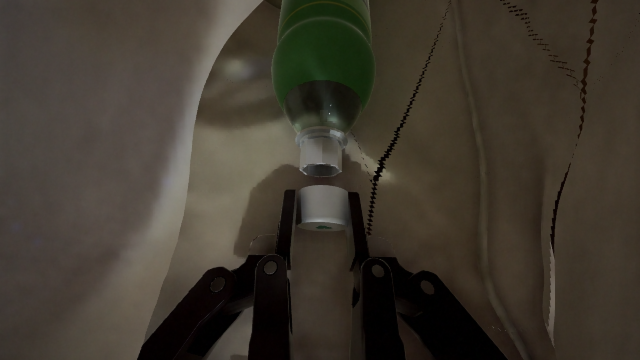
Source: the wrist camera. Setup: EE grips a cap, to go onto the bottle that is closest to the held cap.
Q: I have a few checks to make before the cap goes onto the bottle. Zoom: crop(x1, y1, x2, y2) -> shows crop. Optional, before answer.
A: crop(260, 140, 370, 250)
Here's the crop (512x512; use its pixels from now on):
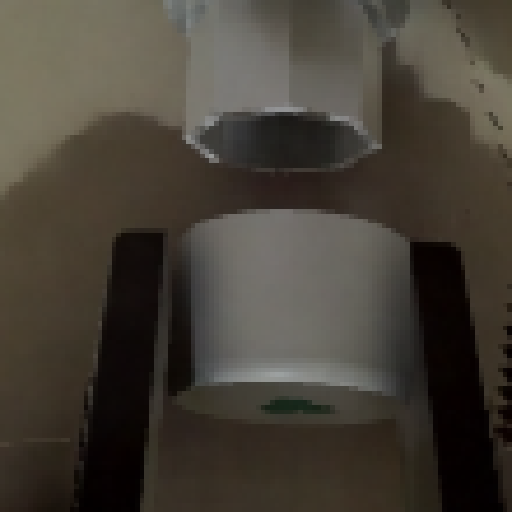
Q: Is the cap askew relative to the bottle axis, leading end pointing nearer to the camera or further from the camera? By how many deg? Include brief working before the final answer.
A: If it were straight, the cap would be seen about 77° from end-on
It's seen about 71° from end-on
Its back end leans 77 - 71 = 6° nearer to the camera, so its leading end points further from the camera
So: 6° further
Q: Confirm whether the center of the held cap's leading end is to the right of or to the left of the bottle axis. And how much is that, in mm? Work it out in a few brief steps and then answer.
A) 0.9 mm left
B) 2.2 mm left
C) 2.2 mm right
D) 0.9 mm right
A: Leading end at (295, 254), bottle at (281, 144)
Gap along the axis ≈ 12.9 mm
Pushed straight on, it lands at (298, 158)
Its miss has a component of 16.8 px to the right
Scale that way ≈ 7.77 px/mm
Offset = 16.8 / 7.77 = 2.2 mm
So: C
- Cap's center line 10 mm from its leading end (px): (292, 331)
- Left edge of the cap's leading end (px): (177, 249)
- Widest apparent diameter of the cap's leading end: 237 px
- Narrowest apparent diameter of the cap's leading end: 79 px
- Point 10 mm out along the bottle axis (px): (279, 220)
